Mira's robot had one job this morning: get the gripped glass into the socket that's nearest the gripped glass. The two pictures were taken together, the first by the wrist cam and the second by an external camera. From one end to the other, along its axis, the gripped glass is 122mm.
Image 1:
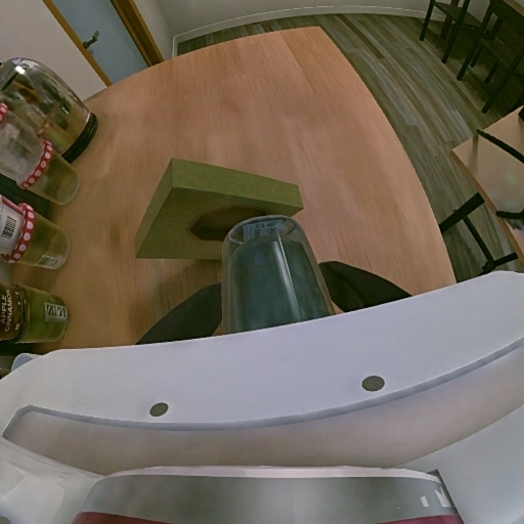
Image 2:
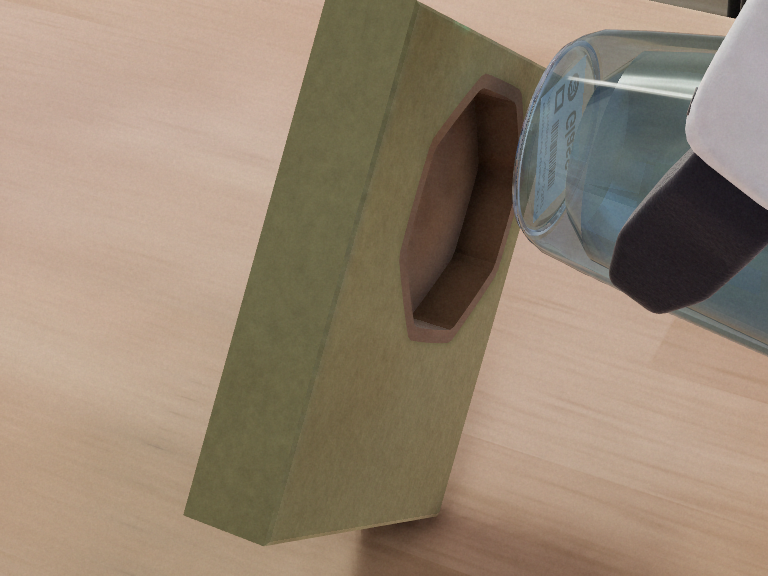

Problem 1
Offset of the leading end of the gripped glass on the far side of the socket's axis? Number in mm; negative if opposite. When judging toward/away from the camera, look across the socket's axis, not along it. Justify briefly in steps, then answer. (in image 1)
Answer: Image 1: leading end at (261, 229), socket at (230, 226)
Image 2: leading end at (553, 137), socket at (466, 212)
Let g be the gap along the axis, d the offset away from image 1's camera, and s the offset to the right in image 1
s ≈ 21.2 mm
In image 1 it looks 5.7 mm out along the axis: 0.92 g + 0.4 d - 0.02 s = 5.7
In image 2 it looks -22.3 mm across the axis (down is positive): 0.8 d - 0.59 s = -22.3
Solving: g = 12.0 mm, d = -12.2 mm
So: -12.2
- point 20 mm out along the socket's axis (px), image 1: (234, 251)
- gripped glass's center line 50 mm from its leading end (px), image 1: (276, 302)
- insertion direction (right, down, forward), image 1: [-0.18, -0.95, 0.25]
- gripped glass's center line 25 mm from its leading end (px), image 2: (654, 164)
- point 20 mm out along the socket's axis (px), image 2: (545, 234)
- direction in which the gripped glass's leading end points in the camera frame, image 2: [-0.88, -0.28, 0.39]
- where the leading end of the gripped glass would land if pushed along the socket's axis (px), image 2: (507, 125)
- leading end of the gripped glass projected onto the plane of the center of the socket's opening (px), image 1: (258, 214)
